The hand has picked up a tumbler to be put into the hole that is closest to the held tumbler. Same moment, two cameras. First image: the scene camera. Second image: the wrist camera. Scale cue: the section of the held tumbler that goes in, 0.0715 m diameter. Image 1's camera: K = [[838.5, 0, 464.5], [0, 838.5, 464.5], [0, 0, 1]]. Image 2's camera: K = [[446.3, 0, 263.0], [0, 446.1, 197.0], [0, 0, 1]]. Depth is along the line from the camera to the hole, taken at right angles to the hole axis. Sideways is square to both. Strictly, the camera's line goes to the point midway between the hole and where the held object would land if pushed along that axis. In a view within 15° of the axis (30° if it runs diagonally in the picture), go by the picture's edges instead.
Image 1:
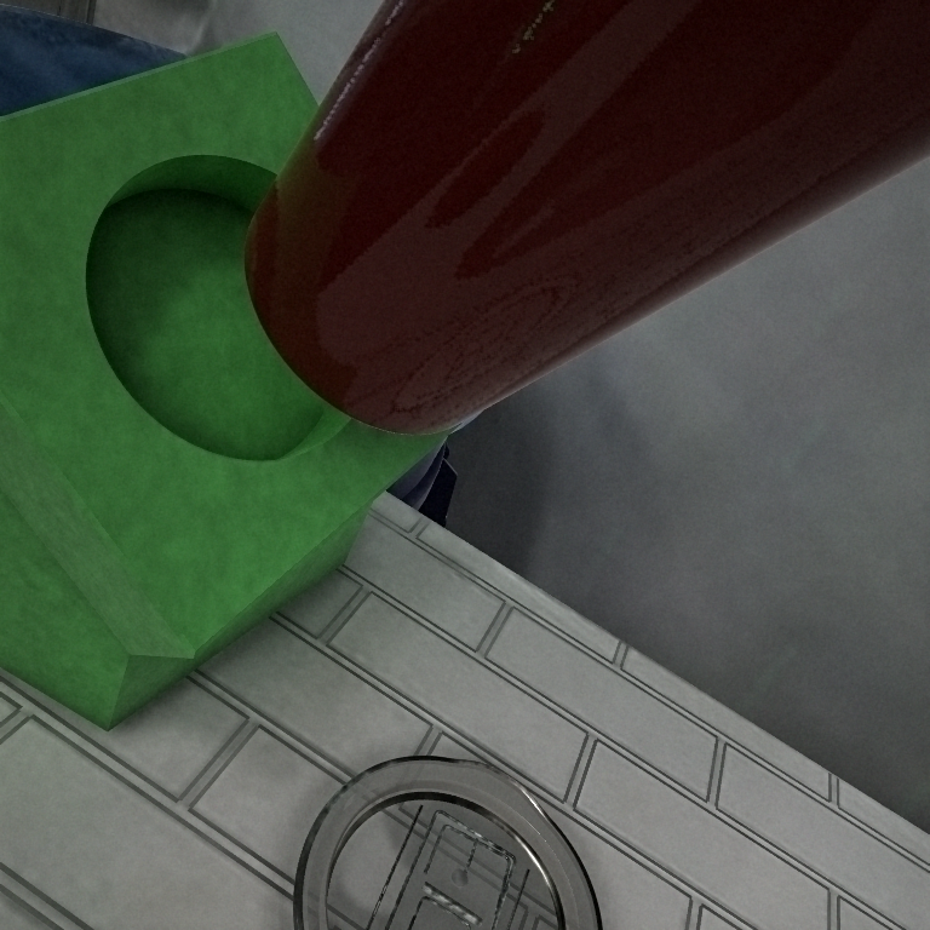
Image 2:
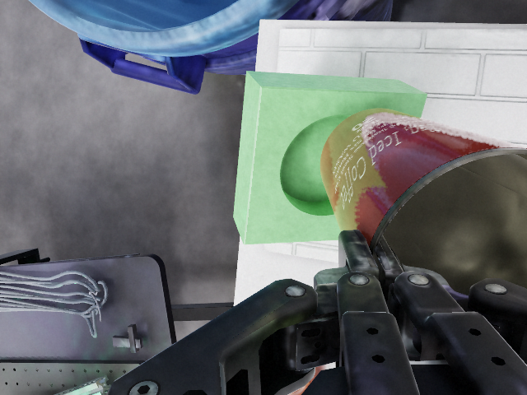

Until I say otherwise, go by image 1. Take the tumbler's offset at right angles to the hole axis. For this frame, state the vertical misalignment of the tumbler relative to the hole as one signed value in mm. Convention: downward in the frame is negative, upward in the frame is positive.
-14.5 mm
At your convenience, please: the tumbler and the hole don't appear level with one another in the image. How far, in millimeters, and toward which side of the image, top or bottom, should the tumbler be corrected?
Toward the top, 14.5 mm
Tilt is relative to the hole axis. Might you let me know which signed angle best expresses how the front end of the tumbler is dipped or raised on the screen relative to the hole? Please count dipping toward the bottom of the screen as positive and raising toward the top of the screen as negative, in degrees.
+12°
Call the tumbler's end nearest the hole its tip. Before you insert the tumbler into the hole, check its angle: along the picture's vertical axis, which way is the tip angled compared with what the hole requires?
Down
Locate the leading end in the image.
(376, 306)
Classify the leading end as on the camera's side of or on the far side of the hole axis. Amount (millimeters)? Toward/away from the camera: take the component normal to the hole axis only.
Far side, 15.7 mm
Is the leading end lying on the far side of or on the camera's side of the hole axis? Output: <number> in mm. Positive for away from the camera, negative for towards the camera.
15.7
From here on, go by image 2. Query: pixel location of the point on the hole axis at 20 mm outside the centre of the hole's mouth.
(344, 180)
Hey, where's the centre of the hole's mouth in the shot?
(333, 168)
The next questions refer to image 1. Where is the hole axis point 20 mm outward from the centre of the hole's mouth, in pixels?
(289, 282)
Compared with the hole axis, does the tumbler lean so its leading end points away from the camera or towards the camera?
Towards
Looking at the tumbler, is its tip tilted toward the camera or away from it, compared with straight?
toward
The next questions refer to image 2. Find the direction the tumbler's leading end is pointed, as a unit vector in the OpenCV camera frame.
[-0.06, -0.34, 0.94]
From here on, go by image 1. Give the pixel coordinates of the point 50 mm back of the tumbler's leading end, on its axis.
(510, 178)
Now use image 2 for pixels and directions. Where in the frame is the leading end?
(373, 161)
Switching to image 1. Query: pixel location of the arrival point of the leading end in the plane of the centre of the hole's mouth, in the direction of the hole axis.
(324, 332)
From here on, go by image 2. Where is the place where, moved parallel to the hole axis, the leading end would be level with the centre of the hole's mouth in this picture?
(357, 147)
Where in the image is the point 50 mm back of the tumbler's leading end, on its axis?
(399, 187)
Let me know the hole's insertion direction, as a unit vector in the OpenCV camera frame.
[-0.24, -0.47, 0.85]
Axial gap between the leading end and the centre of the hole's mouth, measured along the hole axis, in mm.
23.8 mm
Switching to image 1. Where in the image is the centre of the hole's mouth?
(249, 307)
